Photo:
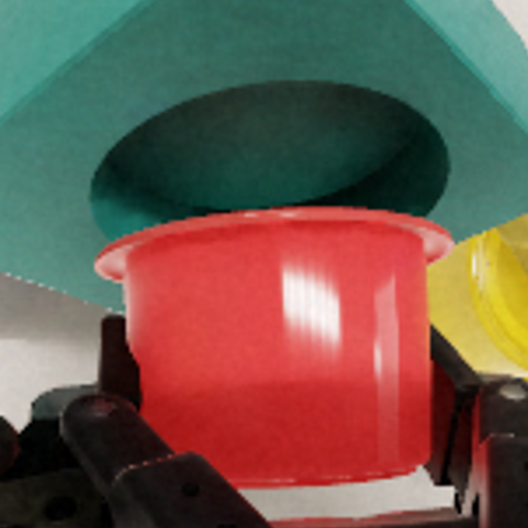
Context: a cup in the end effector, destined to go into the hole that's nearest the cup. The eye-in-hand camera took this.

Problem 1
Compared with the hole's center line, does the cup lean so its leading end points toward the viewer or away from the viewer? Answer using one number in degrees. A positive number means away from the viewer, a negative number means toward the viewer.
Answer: -16
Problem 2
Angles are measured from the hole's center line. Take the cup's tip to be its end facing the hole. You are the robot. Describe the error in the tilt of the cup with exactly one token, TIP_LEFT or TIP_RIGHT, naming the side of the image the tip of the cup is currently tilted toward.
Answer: TIP_RIGHT
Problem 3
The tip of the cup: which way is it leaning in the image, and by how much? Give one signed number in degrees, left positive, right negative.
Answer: -3°
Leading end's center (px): (274, 249)
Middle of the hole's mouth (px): (271, 199)
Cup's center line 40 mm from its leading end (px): (282, 456)
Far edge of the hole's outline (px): (281, 277)
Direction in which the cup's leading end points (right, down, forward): [-0.01, -0.99, 0.16]
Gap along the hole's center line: 11.5 mm
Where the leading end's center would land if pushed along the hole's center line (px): (267, 199)
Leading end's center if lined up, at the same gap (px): (278, 249)
